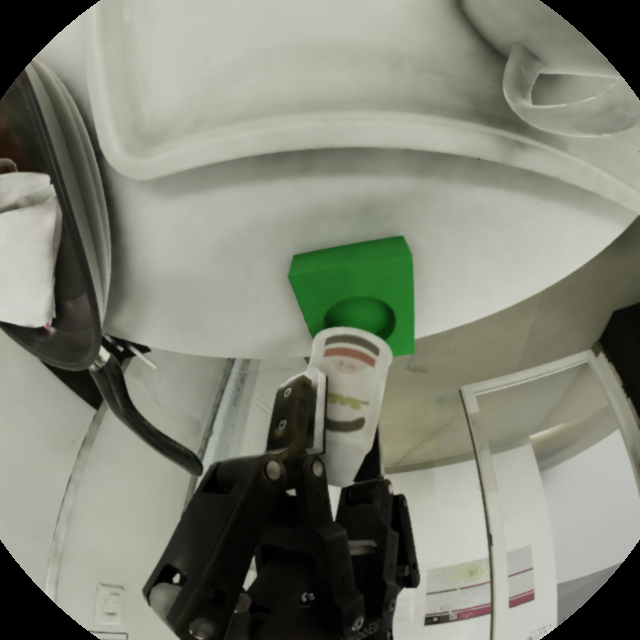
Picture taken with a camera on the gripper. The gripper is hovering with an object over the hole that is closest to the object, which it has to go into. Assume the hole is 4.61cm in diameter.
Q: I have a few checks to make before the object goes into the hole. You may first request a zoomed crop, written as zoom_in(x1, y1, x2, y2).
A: zoom_in(200, 200, 500, 500)
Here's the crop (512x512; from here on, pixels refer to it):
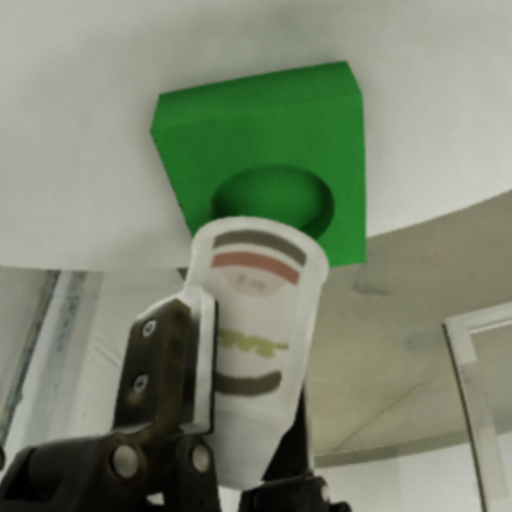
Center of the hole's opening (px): (272, 213)
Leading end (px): (260, 256)
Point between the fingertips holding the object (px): (229, 335)
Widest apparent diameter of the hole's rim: 126 px
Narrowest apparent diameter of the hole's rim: 90 px
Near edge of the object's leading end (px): (254, 215)
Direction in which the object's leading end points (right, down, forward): [0.26, -0.78, 0.57]
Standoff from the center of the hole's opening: 24.1 mm
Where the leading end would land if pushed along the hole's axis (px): (258, 204)
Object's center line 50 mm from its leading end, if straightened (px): (264, 404)
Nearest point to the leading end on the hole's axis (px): (275, 265)
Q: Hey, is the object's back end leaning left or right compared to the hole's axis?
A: Left
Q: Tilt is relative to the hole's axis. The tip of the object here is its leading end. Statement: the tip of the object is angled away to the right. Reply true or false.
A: true
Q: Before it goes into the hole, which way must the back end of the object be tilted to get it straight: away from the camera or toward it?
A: The back end must be tilted 8.6° toward the camera.
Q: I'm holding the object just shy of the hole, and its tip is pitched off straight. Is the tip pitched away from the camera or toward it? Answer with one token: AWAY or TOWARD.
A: TOWARD
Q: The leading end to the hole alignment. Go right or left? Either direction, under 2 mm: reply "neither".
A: Right
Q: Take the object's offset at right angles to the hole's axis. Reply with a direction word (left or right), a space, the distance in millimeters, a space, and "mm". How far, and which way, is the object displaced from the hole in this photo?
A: left 4.8 mm
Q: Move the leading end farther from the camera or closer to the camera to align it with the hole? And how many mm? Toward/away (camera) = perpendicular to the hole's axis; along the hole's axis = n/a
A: Farther, 5.1 mm
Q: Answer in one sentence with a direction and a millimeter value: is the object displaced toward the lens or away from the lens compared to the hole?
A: It is displaced 5.1 mm toward the lens.
